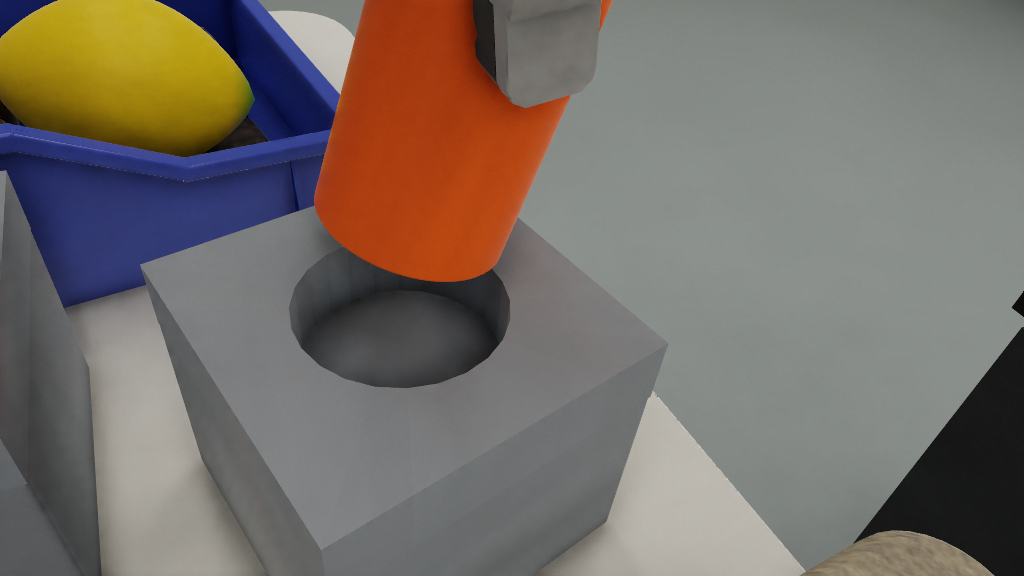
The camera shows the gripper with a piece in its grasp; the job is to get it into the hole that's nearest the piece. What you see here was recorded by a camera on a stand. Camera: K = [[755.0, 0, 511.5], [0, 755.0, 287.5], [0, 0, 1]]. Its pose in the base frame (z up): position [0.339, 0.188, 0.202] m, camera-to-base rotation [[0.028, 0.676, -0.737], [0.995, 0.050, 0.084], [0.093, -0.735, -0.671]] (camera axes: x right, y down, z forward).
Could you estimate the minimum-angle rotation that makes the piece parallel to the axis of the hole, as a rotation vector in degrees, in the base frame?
[16, 6, 0]

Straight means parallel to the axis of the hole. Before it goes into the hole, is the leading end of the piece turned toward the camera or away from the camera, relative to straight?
toward

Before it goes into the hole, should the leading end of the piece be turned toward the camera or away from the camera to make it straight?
away

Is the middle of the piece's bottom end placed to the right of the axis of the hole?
yes

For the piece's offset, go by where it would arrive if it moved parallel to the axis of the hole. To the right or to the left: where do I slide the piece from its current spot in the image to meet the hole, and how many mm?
To the left, 2.0 mm

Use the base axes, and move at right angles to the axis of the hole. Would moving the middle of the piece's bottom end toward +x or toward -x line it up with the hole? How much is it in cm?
+x, 1.97 cm

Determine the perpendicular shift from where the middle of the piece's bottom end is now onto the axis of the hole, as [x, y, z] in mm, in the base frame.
[19.7, -0.6, 0.0]

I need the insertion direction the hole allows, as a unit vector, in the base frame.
[0.00, 0.00, -1.00]

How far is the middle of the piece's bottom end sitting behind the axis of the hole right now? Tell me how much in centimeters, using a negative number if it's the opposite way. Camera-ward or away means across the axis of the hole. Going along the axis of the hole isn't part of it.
1.96

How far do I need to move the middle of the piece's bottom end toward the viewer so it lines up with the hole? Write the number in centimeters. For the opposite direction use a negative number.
1.96

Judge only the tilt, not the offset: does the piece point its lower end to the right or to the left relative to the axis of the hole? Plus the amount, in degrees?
left, 16 degrees

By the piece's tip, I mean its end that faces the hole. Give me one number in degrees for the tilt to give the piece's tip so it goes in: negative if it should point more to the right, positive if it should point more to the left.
-16°

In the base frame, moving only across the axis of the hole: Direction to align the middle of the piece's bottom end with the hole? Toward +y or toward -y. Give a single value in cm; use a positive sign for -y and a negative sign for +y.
0.06
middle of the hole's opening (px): (402, 303)
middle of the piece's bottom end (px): (410, 222)
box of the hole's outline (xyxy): [289, 235, 510, 387]
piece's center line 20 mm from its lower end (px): (434, 153)
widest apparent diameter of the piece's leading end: 195 px
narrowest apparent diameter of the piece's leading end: 99 px
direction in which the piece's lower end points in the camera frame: [-0.36, 0.76, 0.54]
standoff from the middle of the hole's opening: 0.97 cm
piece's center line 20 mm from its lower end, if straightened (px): (410, 154)
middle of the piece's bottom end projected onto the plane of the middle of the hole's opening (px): (410, 251)
